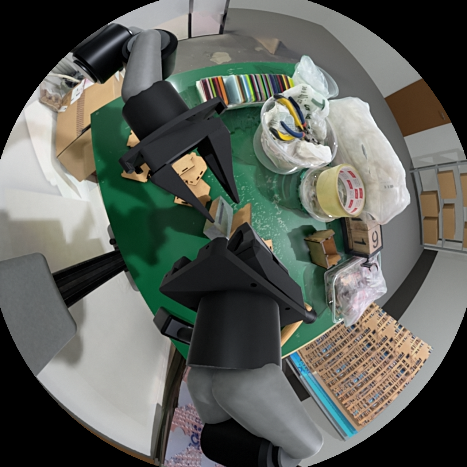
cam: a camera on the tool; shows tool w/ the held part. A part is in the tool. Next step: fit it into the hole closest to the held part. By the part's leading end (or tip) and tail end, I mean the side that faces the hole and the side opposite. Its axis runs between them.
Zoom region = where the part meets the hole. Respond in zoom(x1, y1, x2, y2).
zoom(180, 160, 300, 280)
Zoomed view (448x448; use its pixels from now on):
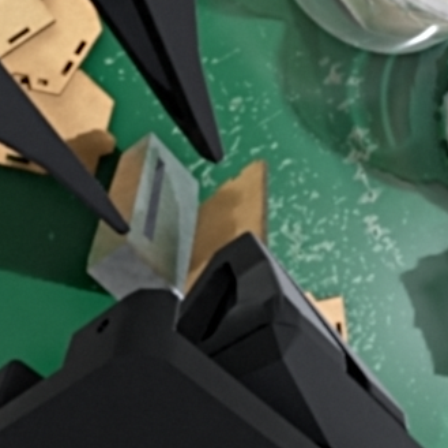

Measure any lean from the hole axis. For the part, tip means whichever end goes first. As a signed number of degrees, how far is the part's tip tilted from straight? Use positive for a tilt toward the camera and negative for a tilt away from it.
-7°

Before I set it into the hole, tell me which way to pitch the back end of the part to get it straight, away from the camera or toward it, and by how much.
Away from the camera by 7°

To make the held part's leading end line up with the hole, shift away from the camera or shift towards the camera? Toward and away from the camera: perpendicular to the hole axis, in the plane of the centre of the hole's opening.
away

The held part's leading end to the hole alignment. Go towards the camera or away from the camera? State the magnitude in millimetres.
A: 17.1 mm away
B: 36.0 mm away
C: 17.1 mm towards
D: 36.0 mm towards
A

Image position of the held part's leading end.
(194, 251)

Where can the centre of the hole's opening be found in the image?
(155, 194)

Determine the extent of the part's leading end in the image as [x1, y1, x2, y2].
[182, 205, 204, 306]

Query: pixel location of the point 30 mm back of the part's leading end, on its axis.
(262, 204)

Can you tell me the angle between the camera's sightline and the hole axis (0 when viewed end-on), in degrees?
68°

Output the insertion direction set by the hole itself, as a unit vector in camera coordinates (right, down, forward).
[-0.77, 0.50, 0.38]

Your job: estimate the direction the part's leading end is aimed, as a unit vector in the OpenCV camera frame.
[-0.73, 0.48, 0.49]

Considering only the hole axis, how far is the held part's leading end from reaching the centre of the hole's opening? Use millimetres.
6.5 mm

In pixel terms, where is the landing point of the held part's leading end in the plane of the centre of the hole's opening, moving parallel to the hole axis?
(179, 261)
